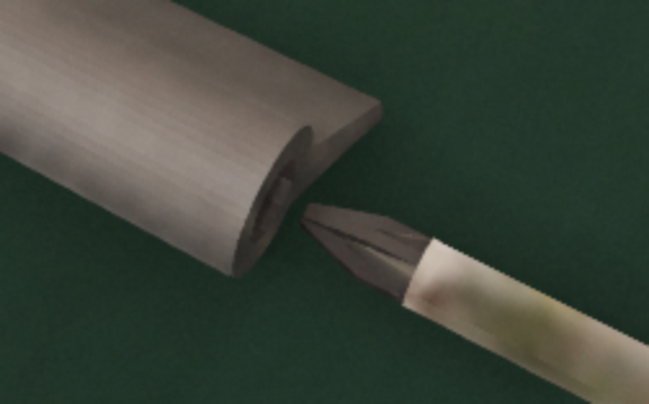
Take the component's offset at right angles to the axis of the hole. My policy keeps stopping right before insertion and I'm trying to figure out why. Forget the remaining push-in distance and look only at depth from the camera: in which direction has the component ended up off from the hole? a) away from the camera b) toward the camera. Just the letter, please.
b
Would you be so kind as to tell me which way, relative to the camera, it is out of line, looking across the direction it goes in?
Toward the camera
